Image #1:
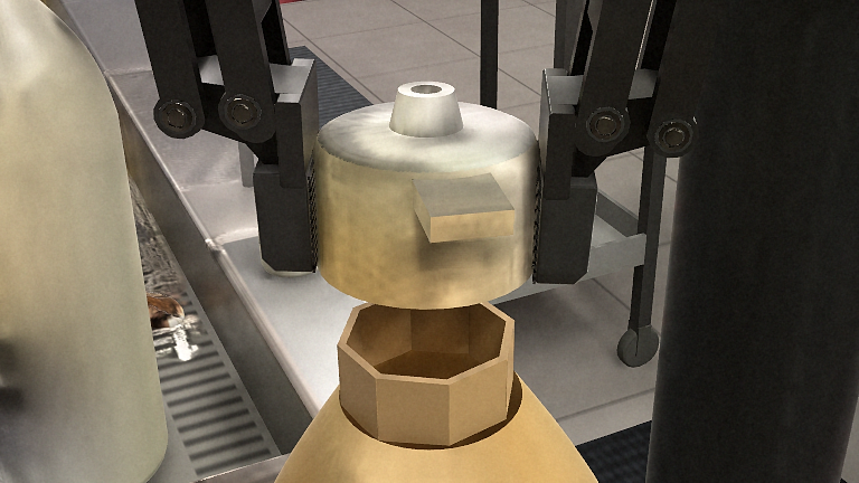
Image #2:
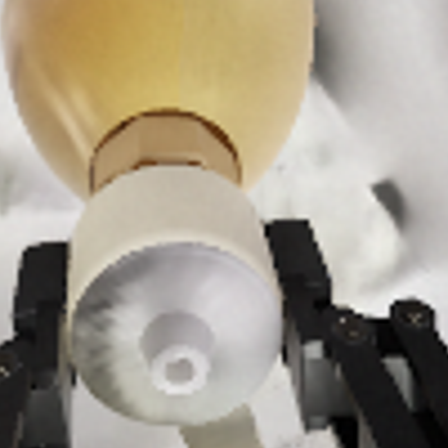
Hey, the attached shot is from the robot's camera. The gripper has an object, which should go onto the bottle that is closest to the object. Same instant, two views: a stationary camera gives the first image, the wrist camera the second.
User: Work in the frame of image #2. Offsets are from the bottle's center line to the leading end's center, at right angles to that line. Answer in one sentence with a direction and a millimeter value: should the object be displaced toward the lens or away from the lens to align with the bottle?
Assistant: It should be displaced 1.9 mm away from the lens.
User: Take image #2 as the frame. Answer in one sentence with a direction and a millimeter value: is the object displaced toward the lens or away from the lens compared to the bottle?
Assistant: It is displaced 1.9 mm toward the lens.
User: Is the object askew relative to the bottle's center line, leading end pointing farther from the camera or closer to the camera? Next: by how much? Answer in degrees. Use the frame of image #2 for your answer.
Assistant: 5° farther
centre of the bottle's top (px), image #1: (427, 332)
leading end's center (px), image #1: (426, 264)
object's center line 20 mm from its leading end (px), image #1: (425, 152)
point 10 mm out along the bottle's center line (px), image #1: (426, 282)
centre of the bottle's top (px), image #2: (166, 216)
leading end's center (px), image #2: (168, 249)
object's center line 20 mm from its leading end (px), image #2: (174, 321)
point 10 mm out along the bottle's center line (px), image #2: (168, 249)
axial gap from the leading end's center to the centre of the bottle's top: 12.5 mm
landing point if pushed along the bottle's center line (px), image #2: (165, 208)
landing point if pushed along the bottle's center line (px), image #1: (427, 326)
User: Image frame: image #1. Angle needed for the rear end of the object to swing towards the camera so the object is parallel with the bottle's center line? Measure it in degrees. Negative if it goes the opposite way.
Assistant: 5
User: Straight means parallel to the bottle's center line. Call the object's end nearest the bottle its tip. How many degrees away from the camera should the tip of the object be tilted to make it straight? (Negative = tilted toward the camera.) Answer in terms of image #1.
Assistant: 5°
